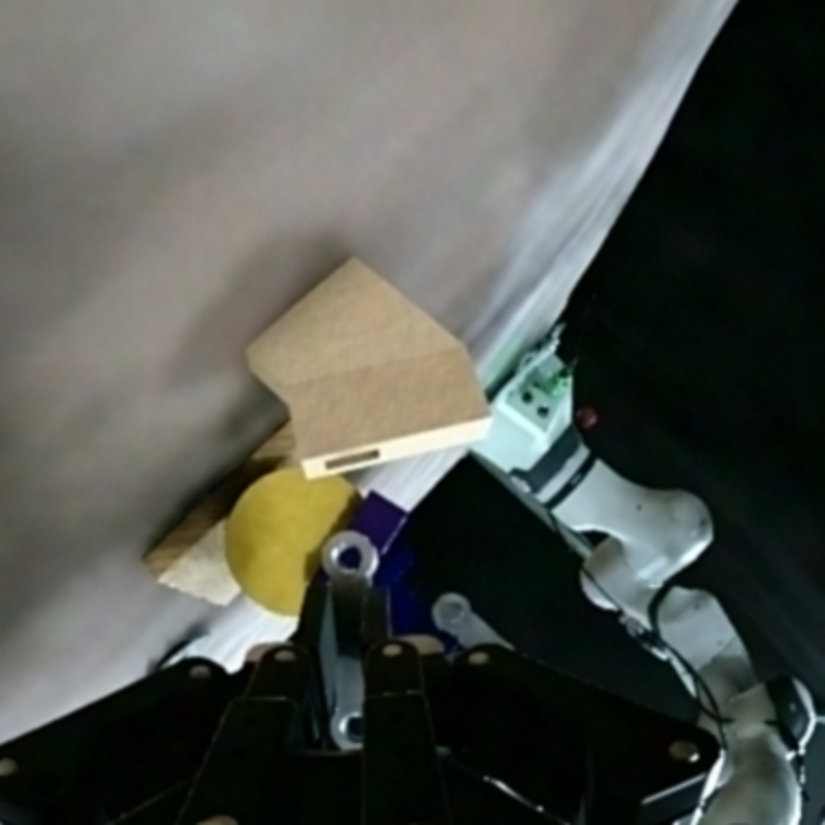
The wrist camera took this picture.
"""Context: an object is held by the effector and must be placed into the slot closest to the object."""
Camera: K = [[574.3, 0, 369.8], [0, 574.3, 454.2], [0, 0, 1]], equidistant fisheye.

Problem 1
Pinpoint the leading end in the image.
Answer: (348, 532)
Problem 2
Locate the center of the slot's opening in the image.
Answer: (352, 459)
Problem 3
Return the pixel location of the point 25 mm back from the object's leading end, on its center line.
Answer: (352, 614)
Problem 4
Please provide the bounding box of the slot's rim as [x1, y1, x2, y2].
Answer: [323, 448, 379, 471]
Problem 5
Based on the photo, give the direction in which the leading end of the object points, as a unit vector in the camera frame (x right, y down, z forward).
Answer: [-0.05, -0.96, 0.26]
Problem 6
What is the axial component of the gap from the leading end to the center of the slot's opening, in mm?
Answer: 20.3
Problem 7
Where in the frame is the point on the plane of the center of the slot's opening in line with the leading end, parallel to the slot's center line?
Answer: (334, 472)
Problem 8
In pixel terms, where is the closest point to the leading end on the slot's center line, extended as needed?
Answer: (368, 520)
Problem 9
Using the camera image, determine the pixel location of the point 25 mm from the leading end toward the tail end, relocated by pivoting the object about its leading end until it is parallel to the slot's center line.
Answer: (368, 611)
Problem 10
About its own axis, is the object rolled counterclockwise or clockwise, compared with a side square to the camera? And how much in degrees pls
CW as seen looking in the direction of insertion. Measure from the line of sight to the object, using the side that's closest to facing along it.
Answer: 13.2° counterclockwise
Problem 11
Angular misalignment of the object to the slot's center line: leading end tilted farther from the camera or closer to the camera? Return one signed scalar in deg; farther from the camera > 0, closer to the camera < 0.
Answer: -9.3
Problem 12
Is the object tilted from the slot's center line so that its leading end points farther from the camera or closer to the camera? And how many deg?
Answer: 9.3° closer
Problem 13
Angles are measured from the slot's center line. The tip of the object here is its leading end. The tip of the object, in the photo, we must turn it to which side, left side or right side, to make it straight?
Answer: left
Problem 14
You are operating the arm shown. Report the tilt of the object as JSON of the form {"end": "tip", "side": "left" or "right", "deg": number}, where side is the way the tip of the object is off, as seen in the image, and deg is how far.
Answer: {"end": "tip", "side": "right", "deg": 11.3}
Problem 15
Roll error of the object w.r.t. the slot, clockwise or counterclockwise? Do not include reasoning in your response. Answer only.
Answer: counterclockwise
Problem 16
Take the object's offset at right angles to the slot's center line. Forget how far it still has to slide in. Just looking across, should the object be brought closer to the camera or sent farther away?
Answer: closer
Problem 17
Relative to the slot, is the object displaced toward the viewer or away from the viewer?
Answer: Away from the viewer
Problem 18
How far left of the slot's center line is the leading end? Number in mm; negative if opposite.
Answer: 6.5
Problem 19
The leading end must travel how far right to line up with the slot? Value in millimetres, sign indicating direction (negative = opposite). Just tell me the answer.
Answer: 6.5
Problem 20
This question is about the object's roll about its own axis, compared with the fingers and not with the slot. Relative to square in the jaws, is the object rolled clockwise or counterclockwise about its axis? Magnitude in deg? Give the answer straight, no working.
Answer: 9.8° counterclockwise
